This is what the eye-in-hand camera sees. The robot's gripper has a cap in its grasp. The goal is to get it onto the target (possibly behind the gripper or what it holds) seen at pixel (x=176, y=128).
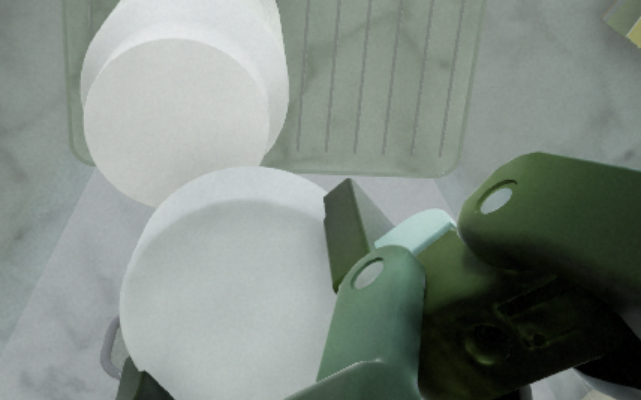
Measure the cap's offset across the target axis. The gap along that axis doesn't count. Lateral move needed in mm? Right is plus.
-18.7 mm

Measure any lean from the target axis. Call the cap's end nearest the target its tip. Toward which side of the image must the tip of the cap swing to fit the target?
Left

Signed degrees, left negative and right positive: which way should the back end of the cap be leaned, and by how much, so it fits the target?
+3°

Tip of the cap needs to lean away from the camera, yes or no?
No

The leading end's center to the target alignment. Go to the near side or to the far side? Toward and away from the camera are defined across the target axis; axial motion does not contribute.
Near side
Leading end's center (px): [251, 278]
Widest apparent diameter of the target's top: 187 px
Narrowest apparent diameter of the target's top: 170 px
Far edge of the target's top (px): [170, 211]
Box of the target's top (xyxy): [84, 38, 269, 210]
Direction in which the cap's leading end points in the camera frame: [0.03, -0.27, 0.96]
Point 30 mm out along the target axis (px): [161, 191]
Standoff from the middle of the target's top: 25.9 mm
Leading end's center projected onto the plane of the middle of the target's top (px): [251, 215]
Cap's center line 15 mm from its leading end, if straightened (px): [251, 325]
